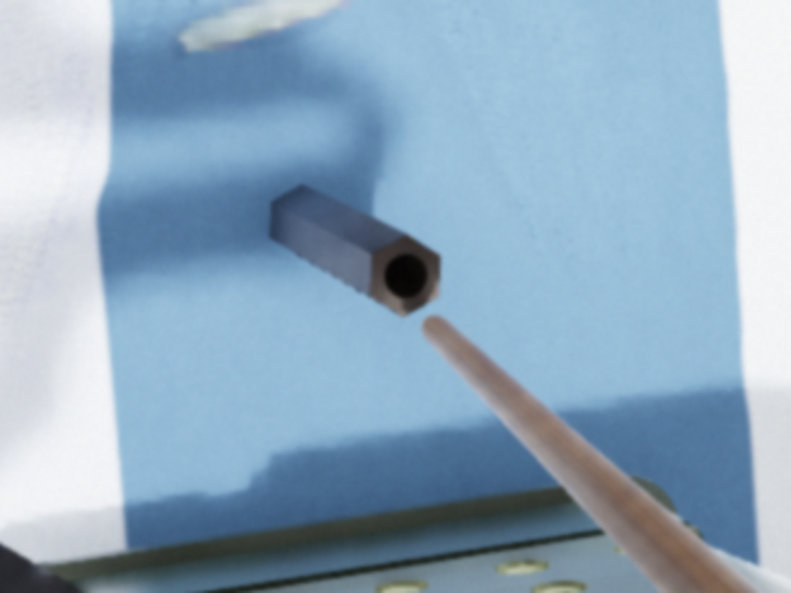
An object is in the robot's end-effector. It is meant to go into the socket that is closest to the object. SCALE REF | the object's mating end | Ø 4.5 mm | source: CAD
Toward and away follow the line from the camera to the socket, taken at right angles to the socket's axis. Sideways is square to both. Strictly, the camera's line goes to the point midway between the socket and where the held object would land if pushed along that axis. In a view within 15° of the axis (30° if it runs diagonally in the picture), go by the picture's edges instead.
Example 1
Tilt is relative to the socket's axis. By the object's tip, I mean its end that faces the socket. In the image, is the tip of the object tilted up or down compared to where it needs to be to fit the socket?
up
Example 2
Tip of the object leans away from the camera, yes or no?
Yes
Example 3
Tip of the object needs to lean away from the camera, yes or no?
No
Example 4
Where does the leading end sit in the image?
x=431, y=325
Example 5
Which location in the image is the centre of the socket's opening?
x=405, y=276
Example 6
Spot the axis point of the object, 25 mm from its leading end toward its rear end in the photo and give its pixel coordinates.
x=474, y=366
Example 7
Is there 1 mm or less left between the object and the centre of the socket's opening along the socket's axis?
no
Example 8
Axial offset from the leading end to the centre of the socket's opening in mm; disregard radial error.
13.1 mm
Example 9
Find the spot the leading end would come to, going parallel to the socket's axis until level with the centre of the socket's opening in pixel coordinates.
x=401, y=307
